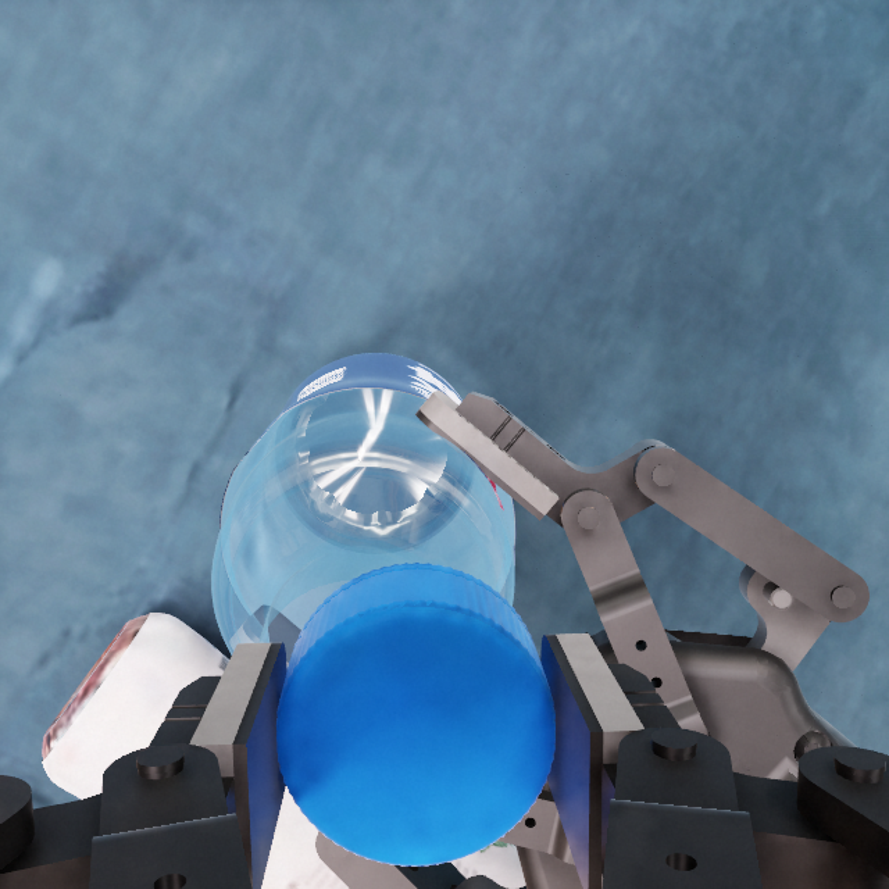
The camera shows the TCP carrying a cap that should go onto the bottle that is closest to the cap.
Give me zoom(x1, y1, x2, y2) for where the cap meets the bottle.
zoom(210, 399, 700, 889)
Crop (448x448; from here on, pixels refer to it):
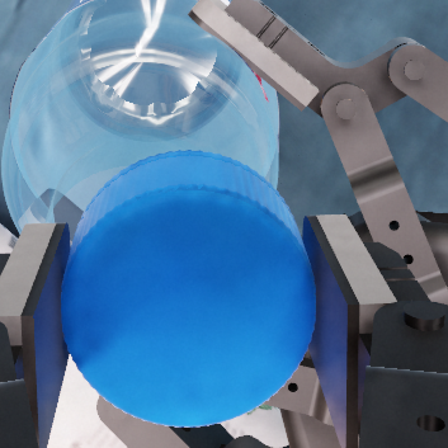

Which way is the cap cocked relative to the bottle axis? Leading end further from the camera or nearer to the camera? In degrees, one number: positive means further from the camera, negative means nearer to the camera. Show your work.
If it were straight, the cap would be seen about 25° from end-on
It's seen about 23° from end-on
Its back end leans 25 - 23 = 2° nearer to the camera, so its leading end points further from the camera
So: +2
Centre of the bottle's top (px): [133, 254]
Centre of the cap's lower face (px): [187, 260]
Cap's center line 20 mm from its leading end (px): [189, 312]
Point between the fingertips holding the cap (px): [188, 287]
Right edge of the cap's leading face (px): [301, 260]
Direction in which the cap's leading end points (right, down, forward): [-0.05, -0.16, 0.99]
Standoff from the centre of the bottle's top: 4.0 mm
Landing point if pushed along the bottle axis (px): [186, 250]
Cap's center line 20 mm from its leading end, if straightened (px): [190, 317]
